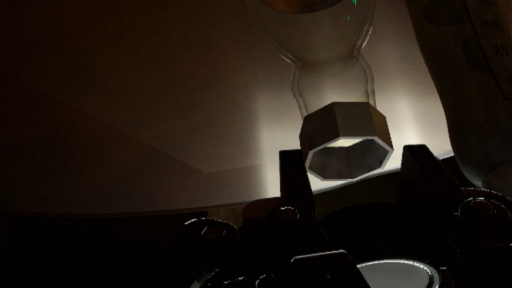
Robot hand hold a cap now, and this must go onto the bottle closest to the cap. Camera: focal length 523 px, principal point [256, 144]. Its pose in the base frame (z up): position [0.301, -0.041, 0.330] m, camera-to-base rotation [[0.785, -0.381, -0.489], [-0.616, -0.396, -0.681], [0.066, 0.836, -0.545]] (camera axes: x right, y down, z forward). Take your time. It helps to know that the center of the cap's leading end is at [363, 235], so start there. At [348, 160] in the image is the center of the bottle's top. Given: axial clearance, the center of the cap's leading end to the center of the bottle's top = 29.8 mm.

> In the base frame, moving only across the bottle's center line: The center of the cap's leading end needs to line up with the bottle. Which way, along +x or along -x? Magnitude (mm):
-x, 3 mm

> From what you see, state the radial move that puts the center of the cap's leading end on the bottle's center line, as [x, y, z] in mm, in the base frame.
[-3.2, -6.6, 0.0]

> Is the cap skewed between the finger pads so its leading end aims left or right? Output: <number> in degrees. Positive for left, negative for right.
1.0

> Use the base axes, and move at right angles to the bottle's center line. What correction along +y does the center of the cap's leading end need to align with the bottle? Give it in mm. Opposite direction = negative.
-7

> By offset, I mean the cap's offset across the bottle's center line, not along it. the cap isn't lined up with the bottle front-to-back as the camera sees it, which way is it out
forward, toward the camera

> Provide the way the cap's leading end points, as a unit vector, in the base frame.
[-0.09, -0.12, -0.99]

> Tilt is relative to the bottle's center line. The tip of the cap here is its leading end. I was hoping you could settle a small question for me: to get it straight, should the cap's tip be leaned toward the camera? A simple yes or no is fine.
Yes

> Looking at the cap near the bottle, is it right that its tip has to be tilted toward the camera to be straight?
Yes
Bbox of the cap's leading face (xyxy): [302, 199, 423, 265]
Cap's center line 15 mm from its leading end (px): [373, 283]
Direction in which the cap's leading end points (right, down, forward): [-0.06, -0.75, 0.66]
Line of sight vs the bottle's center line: 60.0°
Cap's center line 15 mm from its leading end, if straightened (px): [372, 286]
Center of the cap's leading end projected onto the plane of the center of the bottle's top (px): [346, 148]
